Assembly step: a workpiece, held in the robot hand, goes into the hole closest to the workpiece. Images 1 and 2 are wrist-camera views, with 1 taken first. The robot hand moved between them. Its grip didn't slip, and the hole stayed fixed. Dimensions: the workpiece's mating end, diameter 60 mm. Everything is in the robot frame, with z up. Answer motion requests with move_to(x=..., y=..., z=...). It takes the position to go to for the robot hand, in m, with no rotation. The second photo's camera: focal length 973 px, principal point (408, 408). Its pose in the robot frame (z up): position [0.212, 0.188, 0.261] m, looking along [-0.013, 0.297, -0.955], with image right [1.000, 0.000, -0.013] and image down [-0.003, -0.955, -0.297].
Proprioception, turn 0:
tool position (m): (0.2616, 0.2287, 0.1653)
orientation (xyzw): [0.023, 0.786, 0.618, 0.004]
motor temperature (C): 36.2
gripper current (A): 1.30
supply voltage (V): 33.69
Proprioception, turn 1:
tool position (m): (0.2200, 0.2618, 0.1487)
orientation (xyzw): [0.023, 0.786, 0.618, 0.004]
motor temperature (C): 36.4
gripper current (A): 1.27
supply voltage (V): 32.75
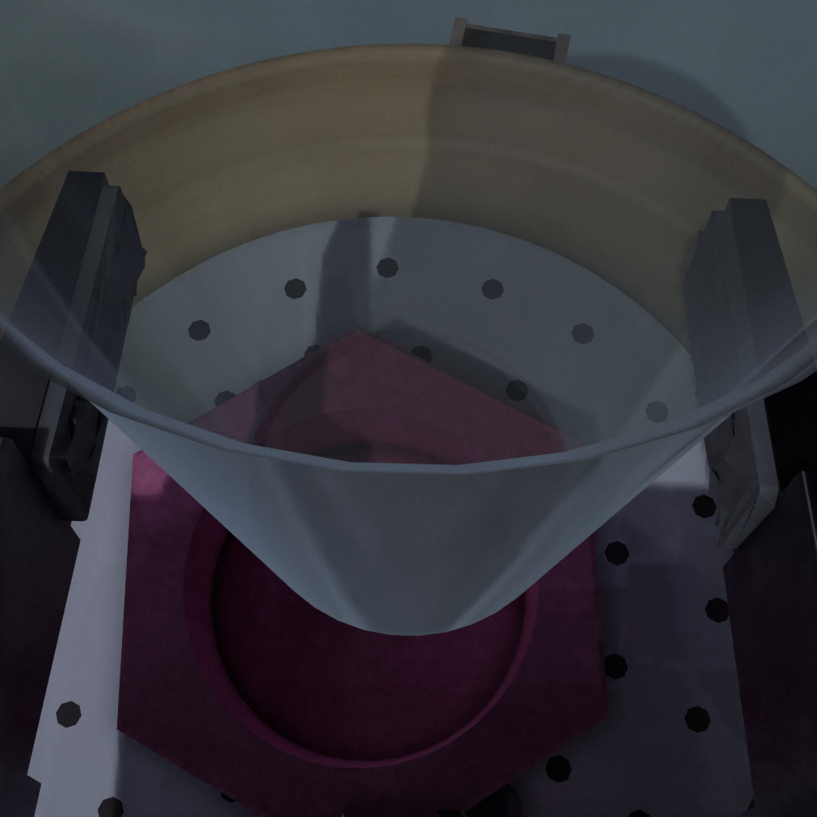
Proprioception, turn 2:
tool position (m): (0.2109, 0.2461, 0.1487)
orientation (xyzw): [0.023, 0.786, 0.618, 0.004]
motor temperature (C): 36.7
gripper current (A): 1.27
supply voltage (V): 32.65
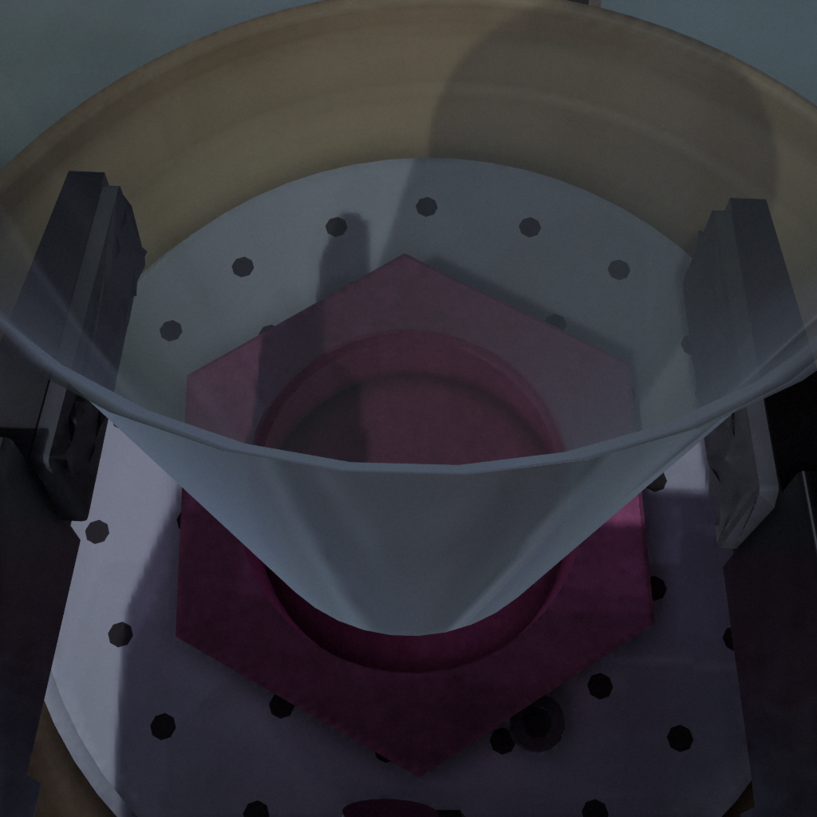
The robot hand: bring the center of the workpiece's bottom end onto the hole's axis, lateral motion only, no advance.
move_to(x=0.2110, y=0.2455, z=0.1487)

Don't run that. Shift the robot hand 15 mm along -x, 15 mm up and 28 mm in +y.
move_to(x=0.1959, y=0.2741, z=0.1637)

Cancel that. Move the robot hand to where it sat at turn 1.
move_to(x=0.2200, y=0.2618, z=0.1487)

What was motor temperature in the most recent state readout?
36.7 C
